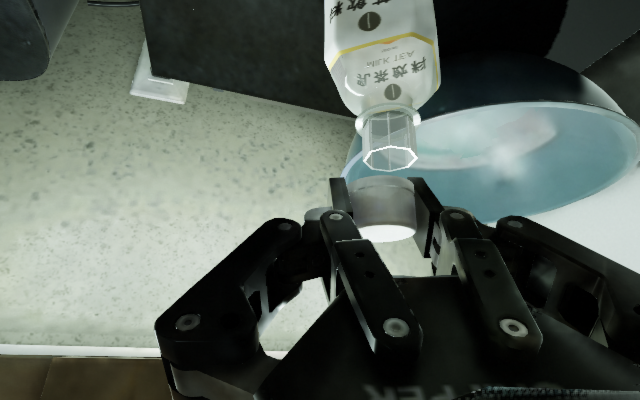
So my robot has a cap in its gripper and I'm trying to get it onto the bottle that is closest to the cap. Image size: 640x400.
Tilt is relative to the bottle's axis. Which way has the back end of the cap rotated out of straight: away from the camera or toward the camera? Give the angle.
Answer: Away from the camera, 4°

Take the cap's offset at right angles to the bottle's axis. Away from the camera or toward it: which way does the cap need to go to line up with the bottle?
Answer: away

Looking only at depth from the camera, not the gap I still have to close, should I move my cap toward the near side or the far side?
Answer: Toward the far side.

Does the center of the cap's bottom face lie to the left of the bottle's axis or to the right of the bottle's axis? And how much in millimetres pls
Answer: Left, 6 mm

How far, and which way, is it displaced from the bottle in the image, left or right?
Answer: 6 mm left

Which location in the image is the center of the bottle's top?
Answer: (389, 159)

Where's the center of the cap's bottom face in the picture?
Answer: (378, 188)

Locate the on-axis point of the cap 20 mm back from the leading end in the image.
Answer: (380, 230)

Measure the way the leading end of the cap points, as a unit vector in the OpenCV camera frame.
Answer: [-0.01, -0.95, 0.32]

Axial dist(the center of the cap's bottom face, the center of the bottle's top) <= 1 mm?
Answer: No

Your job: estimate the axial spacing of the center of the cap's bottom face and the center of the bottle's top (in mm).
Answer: 18 mm

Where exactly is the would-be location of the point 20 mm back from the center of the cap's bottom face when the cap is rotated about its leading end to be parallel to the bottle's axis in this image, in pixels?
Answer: (379, 229)

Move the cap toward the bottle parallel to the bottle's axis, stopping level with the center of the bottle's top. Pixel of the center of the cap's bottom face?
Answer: (376, 153)
